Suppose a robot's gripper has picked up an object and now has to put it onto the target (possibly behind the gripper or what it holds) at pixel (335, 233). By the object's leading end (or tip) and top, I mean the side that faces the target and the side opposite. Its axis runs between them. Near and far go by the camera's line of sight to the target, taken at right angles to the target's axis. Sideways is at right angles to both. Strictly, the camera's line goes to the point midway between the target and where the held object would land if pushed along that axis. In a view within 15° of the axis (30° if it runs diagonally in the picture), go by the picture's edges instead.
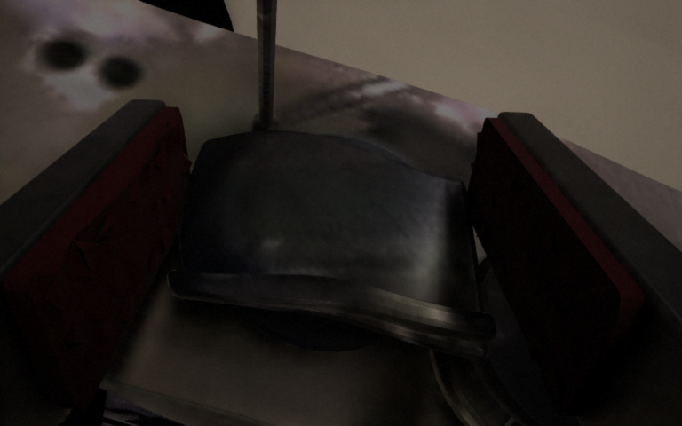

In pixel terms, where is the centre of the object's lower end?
(335, 227)

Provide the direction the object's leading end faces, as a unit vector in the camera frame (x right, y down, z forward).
[-0.03, 0.43, 0.90]

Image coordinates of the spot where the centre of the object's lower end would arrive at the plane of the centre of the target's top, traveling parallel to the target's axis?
(331, 234)

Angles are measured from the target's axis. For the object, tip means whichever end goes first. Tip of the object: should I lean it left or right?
Left.

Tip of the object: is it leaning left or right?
Right.

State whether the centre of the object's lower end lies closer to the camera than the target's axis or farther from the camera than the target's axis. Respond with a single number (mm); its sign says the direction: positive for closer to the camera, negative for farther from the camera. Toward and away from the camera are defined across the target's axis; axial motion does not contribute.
0.5

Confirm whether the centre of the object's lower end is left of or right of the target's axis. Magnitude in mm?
Left, 0.6 mm

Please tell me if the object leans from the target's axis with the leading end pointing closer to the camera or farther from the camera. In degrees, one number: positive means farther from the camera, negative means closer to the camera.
-5

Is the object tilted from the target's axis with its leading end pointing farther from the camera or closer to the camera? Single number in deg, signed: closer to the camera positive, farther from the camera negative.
5
